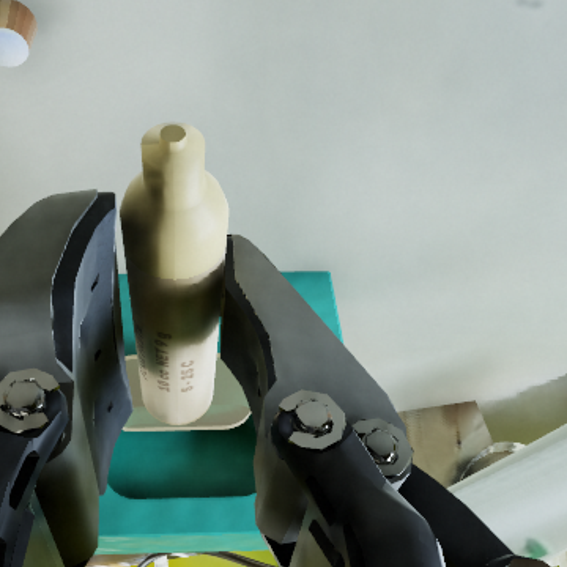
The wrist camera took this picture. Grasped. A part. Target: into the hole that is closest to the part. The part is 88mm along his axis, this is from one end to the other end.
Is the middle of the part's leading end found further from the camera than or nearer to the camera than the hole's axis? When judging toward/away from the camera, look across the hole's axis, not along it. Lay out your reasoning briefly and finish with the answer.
Leading end at (177, 392), hole at (187, 450)
Gap along the axis ≈ 1.0 mm
Pushed straight in, it lands at (177, 394)
Its miss has a component of 55.4 px further from the camera
Scale that way ≈ 3.73 px/mm
Offset = 55.4 / 3.73 = 14.9 mm
=> Further
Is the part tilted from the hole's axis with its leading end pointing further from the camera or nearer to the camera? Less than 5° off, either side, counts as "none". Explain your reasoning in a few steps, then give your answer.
Leading end at (177, 392)
50 mm back along its center line: (175, 282)
If it were straight, that would be at (175, 283)
The difference has a component of 0.8 px further from the camera
At about 4.23 px/mm, that's 0.8 / 4.23 = 0.2 mm
Its tail end leans asin(0.2 / 50) = 0° that way
=> none
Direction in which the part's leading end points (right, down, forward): [0.00, 0.57, 0.82]
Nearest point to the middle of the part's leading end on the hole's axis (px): (187, 448)
